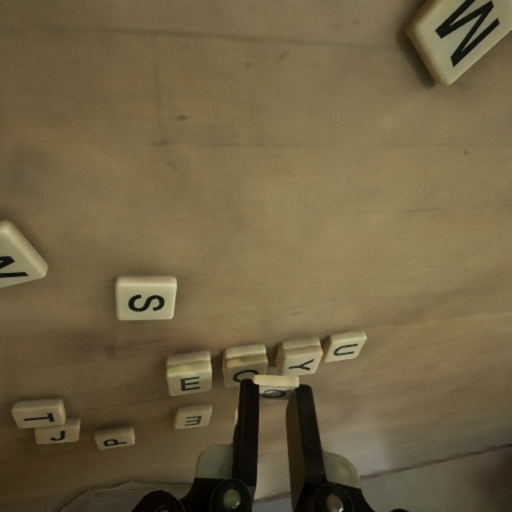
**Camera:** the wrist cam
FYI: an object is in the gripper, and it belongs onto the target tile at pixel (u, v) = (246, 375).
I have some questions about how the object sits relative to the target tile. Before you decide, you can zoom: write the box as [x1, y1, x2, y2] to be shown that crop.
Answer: [170, 290, 330, 450]
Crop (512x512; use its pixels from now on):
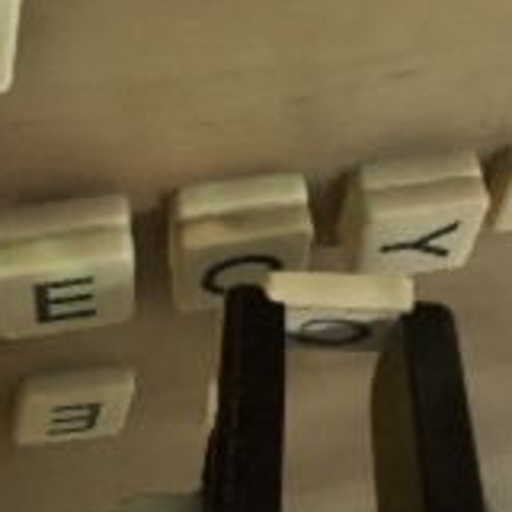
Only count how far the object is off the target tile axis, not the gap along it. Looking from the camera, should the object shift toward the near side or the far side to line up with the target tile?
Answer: Far side
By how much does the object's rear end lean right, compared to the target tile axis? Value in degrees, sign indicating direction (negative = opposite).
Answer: -13
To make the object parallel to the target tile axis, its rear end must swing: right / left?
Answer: right
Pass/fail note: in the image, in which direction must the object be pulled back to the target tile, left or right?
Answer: Left
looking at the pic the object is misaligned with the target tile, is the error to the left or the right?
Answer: to the right
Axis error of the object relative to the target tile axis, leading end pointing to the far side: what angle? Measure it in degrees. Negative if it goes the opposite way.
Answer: -7
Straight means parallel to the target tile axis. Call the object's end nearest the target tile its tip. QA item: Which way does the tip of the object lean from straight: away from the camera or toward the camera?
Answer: The tip leans 7° toward the camera.
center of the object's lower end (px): (330, 297)
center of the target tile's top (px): (243, 274)
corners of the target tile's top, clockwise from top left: (177, 249), (317, 229), (303, 295), (174, 316)
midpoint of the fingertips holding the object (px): (326, 337)
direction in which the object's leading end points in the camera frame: [0.02, -0.79, 0.61]
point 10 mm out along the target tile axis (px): (257, 343)
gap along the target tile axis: 9.3 mm
